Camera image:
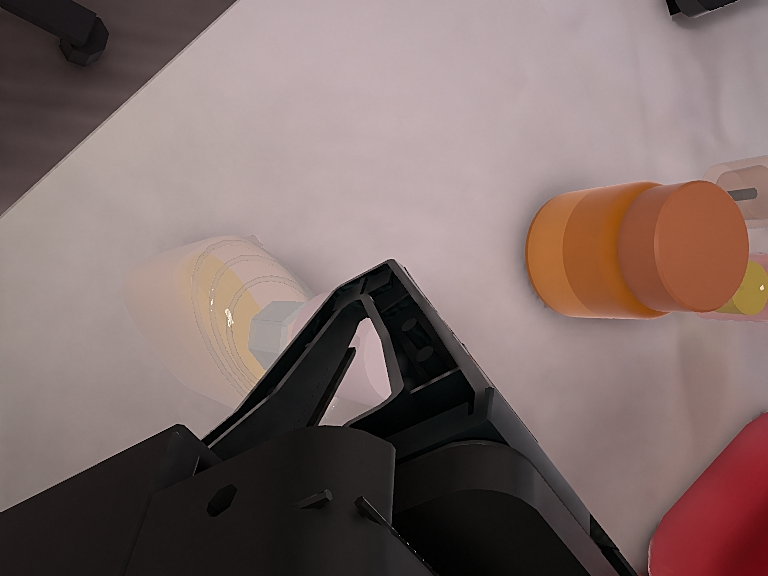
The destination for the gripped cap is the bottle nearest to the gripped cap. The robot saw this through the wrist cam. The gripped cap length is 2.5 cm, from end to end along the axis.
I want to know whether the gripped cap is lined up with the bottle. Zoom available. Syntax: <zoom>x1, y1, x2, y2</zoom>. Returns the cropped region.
<zoom>240, 280, 430, 470</zoom>
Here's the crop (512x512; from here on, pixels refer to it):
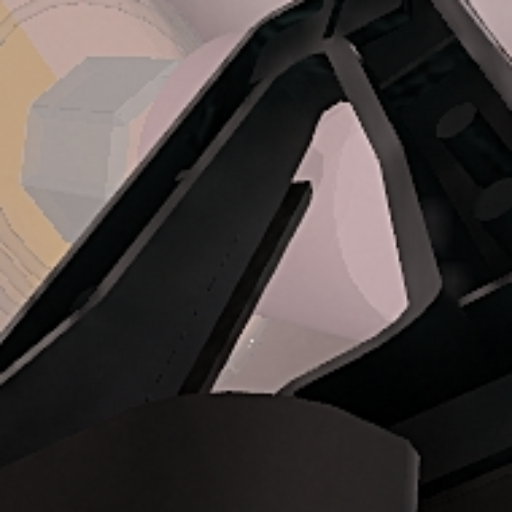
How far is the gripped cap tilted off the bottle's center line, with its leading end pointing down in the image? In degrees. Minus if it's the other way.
0
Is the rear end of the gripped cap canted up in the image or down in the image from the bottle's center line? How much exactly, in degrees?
0°
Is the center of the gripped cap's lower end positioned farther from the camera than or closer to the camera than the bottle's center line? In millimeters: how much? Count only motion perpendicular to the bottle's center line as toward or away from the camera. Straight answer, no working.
farther, 2.5 mm
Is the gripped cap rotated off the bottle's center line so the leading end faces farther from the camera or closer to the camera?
closer
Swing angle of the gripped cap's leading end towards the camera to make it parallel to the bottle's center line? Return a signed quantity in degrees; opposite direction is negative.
-10
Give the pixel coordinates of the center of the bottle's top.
x=205, y=164
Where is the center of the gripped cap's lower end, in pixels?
x=257, y=168
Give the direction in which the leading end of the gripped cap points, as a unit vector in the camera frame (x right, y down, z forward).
[-0.61, -0.02, 0.80]
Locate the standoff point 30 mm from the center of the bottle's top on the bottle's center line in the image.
x=386, y=187
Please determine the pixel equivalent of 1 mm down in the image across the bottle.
13.2
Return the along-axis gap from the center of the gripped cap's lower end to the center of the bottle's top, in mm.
4.2 mm
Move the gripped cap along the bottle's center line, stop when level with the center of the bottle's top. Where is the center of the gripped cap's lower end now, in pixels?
x=235, y=166
